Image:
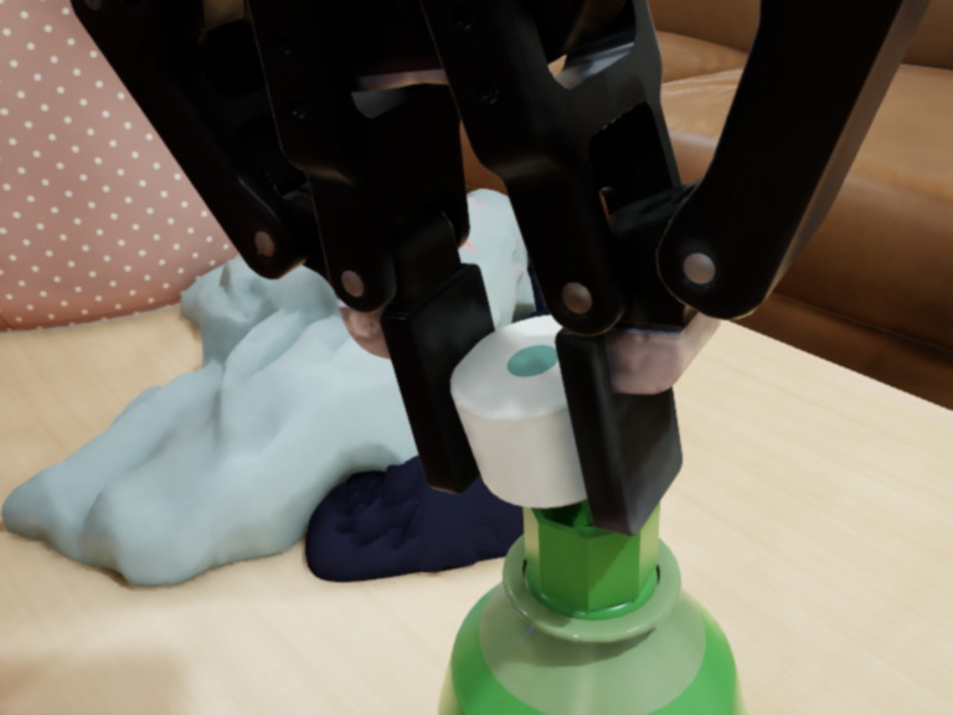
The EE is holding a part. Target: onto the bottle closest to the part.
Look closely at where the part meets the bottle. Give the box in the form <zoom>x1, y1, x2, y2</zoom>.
<zoom>380, 270, 690, 580</zoom>
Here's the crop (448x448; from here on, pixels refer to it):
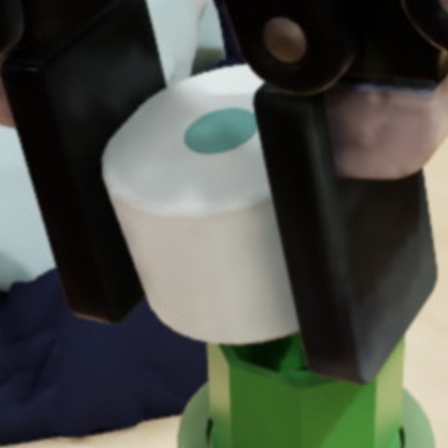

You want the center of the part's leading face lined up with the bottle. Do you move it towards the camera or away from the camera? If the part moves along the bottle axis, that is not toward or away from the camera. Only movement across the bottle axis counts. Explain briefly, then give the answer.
Leading end at [260, 263], bottle at [304, 321]
Gap along the axis ≈ 5.9 mm
Pushed straight on, it lands at [261, 300]
Its miss has a component of 21.0 px away from the camera
Scale that way ≈ 4.99 px/mm
Offset = 21.0 / 4.99 = 4.2 mm
Final answer: towards

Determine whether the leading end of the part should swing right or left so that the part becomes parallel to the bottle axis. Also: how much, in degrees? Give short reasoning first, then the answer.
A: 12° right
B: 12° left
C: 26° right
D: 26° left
Leading end at [260, 263]
20 mm back along its center line: [222, 134]
If it were straight, that would be at [257, 126]
The difference has a component of 35.7 px left
At about 8.48 px/mm, that's 35.7 / 8.48 = 4.2 mm
Its back end leans asin(4.2 / 20) = 12° that way, so its leading end points right
Final answer: B

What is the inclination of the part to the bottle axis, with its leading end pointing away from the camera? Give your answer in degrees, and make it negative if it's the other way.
3

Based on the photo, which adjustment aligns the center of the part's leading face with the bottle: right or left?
right

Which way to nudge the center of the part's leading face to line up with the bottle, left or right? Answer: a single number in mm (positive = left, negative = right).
-5.4

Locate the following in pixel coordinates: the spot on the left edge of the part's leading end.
[146, 282]

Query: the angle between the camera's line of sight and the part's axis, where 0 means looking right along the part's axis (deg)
52

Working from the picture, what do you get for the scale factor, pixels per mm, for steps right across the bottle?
8.1

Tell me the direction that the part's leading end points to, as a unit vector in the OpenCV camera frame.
[0.28, 0.81, 0.52]
